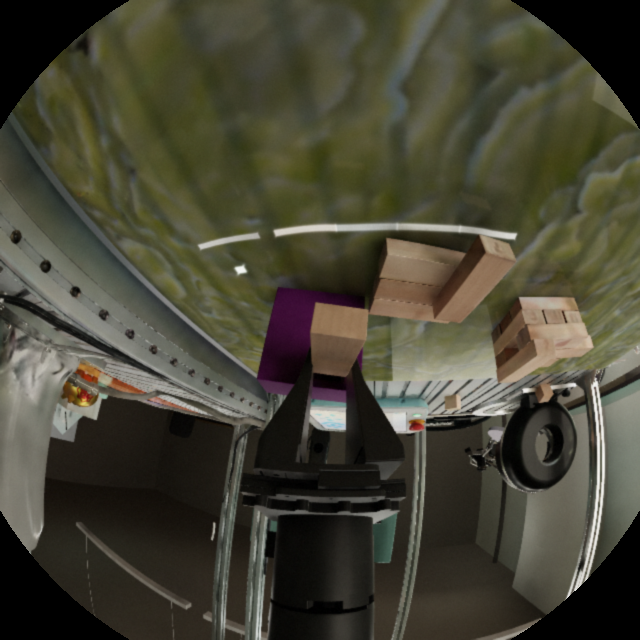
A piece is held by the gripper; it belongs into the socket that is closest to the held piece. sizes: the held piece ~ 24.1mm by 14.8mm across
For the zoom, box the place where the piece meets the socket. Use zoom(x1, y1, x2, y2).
zoom(270, 270, 380, 380)
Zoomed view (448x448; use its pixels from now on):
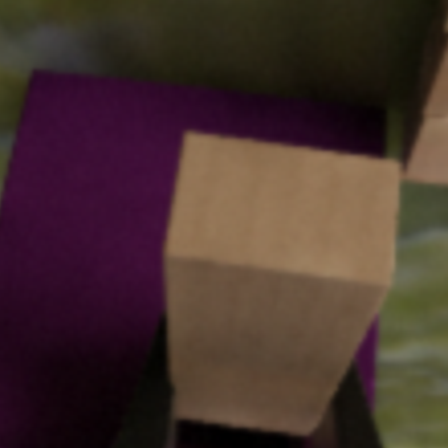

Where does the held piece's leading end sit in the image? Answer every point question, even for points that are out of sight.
[246, 386]

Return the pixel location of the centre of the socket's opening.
[231, 401]

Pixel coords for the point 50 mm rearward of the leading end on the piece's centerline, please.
[268, 286]

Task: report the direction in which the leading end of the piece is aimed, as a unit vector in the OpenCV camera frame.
[-0.02, 0.42, 0.91]

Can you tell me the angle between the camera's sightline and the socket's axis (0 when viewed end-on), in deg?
18.1°

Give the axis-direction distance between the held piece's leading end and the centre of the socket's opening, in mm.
7.7 mm

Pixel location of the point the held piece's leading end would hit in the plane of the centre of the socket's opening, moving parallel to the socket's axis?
[243, 400]

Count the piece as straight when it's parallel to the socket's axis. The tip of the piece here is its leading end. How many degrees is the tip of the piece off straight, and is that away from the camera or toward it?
4.0°, away from the camera

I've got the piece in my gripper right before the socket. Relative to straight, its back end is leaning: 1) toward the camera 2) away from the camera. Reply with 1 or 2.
1

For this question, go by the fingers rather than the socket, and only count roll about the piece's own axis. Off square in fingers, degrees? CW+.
+5.6°

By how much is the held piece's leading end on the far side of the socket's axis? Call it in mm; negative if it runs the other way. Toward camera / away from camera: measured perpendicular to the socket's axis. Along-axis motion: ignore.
+0.7

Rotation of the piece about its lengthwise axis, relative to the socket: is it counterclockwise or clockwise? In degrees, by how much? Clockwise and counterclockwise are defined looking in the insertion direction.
Clockwise, 1.5°
